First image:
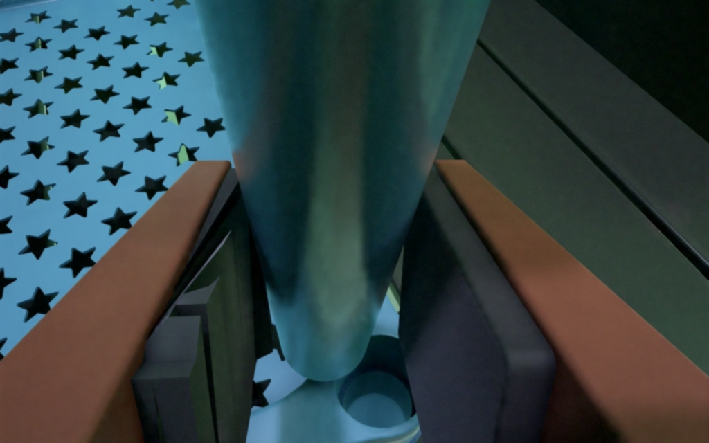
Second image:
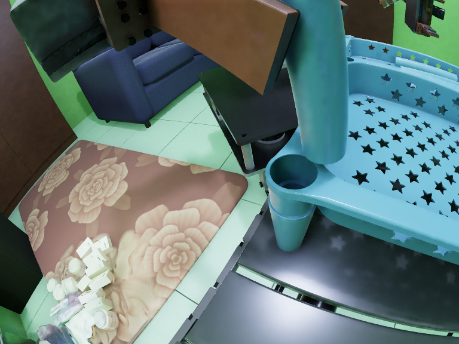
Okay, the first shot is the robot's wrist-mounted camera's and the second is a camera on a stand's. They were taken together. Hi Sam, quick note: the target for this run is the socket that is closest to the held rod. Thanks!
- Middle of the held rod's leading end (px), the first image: (324, 339)
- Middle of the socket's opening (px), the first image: (380, 378)
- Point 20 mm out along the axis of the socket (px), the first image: (385, 338)
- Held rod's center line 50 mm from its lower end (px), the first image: (330, 208)
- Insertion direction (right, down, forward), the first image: [0.00, 0.60, 0.80]
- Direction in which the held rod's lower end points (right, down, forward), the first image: [-0.07, 0.51, 0.86]
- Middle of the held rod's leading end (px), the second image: (324, 150)
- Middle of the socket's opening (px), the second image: (293, 169)
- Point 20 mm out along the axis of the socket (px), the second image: (294, 128)
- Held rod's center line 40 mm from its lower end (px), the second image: (314, 46)
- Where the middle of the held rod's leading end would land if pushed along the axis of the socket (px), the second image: (322, 161)
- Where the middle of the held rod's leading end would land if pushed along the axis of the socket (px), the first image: (325, 351)
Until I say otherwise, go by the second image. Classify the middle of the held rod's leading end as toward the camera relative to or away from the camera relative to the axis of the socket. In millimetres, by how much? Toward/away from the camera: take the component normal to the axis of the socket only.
Away, 6.2 mm
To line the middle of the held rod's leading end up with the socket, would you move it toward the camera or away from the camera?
Toward
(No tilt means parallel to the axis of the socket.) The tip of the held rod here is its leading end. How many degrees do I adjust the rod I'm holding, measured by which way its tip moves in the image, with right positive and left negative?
-6.9°
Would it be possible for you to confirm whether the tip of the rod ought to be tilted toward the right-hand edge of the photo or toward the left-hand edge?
It ought to be tilted toward the left-hand edge.
